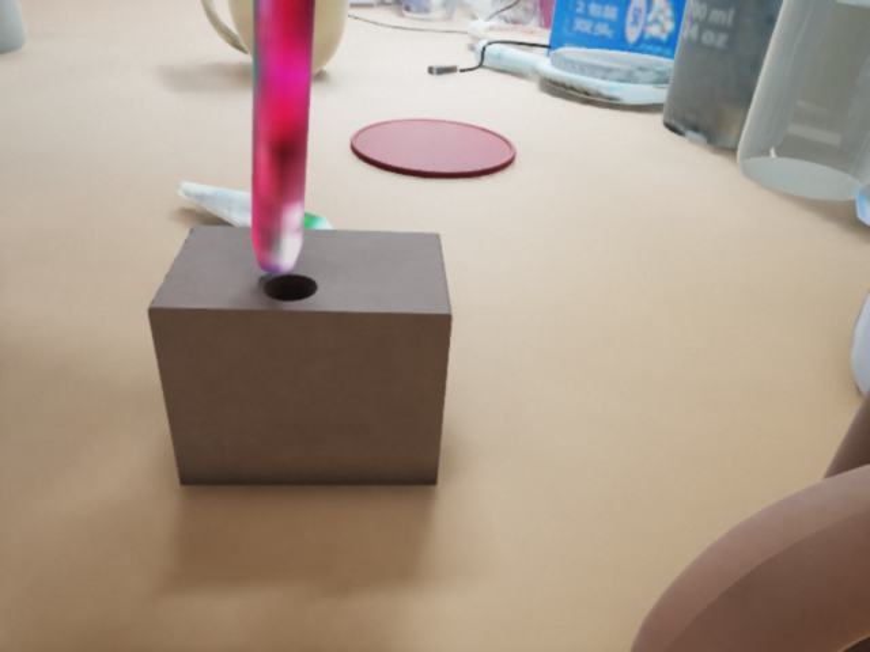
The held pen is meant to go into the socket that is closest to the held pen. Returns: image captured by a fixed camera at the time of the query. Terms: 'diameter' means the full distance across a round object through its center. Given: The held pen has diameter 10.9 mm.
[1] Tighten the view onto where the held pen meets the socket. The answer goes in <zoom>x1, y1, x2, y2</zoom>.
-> <zoom>160, 90, 400, 330</zoom>
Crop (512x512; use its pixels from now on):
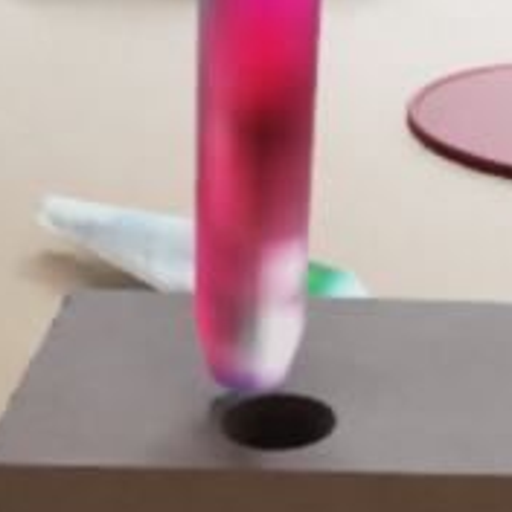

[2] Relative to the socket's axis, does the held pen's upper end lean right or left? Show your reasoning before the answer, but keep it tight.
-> Lower end at [248, 372]
30 mm back along its center line: [256, 95]
If it were straight, that would be at [229, 91]
The difference has a component of 27.5 px right
At about 10.92 px/mm, that's 27.5 / 10.92 = 2.5 mm
Its upper end leans asin(2.5 / 30) = 5° that way, so its lower end points left
Answer: right

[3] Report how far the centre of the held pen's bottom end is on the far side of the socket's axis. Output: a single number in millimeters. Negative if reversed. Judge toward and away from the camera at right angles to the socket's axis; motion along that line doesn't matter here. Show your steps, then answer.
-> Lower end at [248, 372], socket at [278, 421]
Gap along the axis ≈ 2.7 mm
Pushed straight in, it lands at [249, 394]
Its miss has a component of 27.6 px farther from the camera
Scale that way ≈ 4.67 px/mm
Offset = 27.6 / 4.67 = 5.9 mm
Answer: 5.9

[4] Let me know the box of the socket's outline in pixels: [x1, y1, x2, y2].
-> [219, 393, 336, 450]

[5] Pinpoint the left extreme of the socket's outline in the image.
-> [219, 424]

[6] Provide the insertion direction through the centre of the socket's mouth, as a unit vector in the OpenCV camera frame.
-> [-0.06, 0.84, 0.54]

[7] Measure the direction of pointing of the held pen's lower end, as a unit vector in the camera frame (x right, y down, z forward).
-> [-0.15, 0.82, 0.55]

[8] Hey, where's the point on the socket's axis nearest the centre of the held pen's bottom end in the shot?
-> [277, 398]
